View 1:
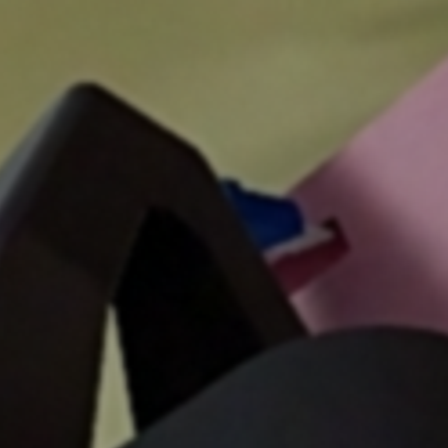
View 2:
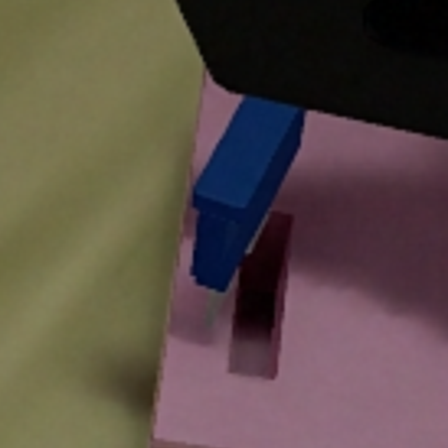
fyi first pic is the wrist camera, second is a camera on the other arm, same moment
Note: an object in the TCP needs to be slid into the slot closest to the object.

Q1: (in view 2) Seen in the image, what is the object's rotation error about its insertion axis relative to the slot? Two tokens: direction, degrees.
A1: clockwise 15

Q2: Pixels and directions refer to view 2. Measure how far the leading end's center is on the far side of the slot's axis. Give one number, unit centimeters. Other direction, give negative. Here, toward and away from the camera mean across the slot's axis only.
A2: +0.17

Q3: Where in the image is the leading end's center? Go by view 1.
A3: (275, 257)

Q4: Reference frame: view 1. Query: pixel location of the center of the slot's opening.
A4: (271, 287)

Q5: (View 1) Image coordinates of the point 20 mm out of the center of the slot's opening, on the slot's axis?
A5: (131, 267)

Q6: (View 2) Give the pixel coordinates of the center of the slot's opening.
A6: (261, 291)

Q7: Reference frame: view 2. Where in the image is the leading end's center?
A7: (236, 270)

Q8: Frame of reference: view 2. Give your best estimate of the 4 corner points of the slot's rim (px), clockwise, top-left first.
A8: (246, 207), (294, 214), (276, 380), (226, 373)

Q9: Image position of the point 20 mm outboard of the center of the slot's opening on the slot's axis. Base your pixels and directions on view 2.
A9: (295, 127)

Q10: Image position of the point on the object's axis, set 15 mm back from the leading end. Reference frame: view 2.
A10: (255, 149)

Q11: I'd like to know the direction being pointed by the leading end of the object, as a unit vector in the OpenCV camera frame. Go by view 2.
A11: [0.02, 0.61, 0.79]

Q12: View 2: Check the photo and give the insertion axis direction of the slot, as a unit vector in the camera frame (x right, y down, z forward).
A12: [0.00, 0.61, 0.79]

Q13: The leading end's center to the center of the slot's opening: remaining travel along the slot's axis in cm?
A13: 0.01 cm

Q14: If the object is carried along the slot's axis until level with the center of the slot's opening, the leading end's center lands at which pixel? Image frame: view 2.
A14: (236, 271)

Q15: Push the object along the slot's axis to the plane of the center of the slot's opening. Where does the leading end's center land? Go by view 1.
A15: (276, 257)

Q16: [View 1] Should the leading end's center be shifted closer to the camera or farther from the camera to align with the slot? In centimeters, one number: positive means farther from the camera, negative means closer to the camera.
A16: -0.01

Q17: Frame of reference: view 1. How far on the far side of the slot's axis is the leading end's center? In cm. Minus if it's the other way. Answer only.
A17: +0.01
